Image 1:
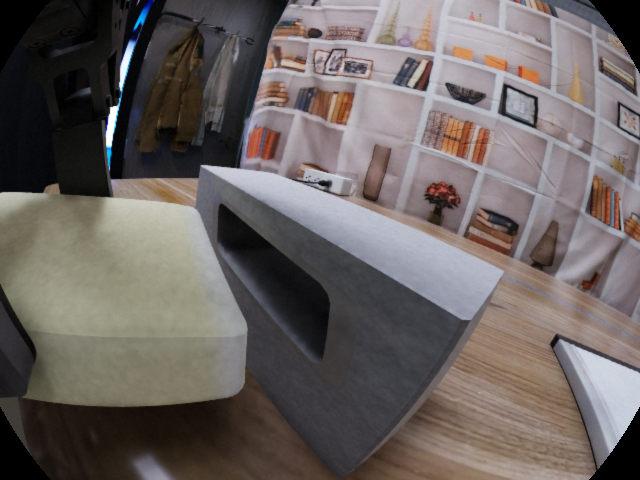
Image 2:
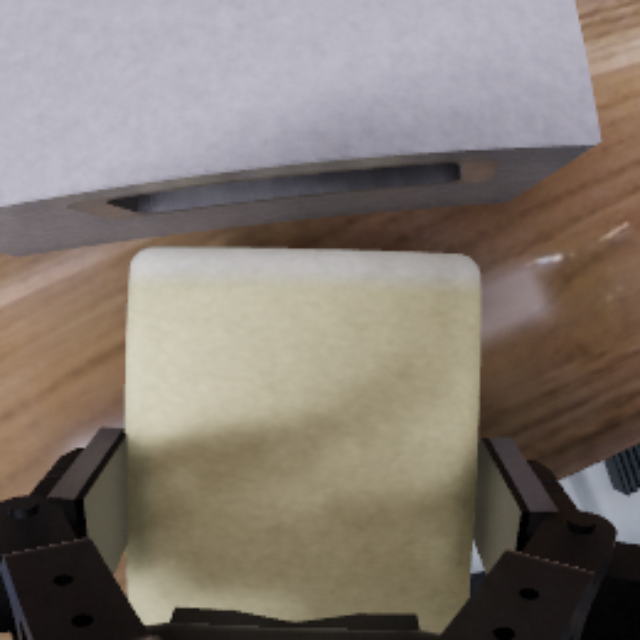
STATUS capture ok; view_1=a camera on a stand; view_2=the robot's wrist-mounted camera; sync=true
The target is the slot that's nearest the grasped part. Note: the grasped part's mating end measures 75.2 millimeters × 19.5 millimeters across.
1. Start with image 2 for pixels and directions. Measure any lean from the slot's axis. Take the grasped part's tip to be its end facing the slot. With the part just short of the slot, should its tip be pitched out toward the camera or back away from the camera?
Out toward the camera
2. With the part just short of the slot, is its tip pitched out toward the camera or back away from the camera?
Back away from the camera
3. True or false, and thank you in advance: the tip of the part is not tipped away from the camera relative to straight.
False
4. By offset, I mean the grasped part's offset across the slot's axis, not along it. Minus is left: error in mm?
3 mm
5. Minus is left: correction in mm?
-3 mm
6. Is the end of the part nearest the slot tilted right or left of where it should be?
right
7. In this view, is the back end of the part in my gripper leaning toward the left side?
Yes
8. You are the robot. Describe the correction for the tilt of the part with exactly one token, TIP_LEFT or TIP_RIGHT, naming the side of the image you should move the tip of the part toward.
TIP_LEFT
